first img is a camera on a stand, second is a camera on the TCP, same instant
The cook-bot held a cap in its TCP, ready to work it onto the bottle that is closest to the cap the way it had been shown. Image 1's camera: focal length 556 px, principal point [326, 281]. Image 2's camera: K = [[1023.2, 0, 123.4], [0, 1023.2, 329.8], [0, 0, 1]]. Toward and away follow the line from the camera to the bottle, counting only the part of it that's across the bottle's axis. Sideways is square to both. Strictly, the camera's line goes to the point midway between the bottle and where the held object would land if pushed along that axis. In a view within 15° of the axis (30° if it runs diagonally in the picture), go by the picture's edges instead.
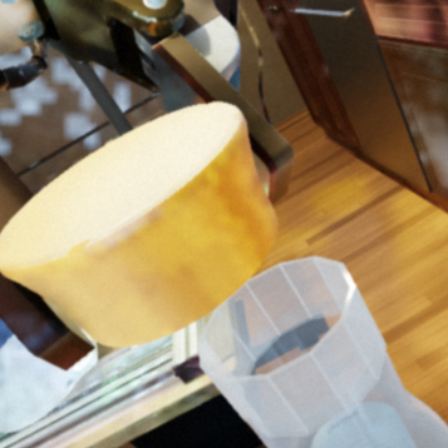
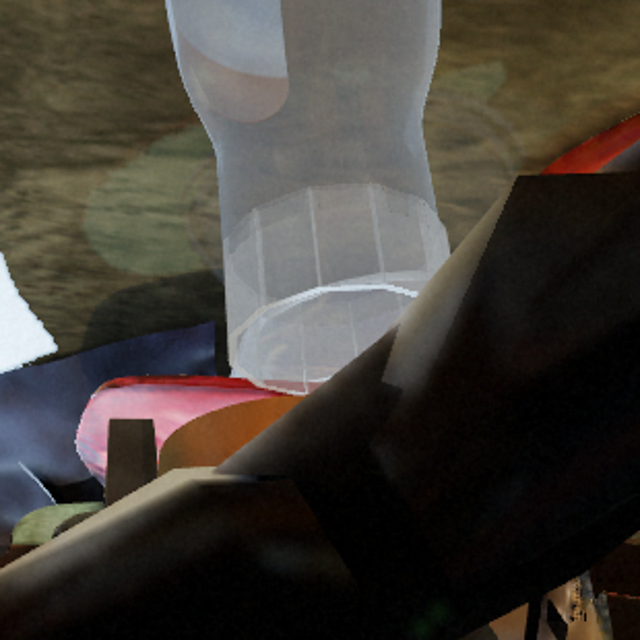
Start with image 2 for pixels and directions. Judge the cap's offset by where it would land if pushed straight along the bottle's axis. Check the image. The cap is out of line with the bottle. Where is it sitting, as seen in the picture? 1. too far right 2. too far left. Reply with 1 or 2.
2
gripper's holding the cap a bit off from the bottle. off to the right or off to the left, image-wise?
to the left
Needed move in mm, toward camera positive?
-4.9 mm
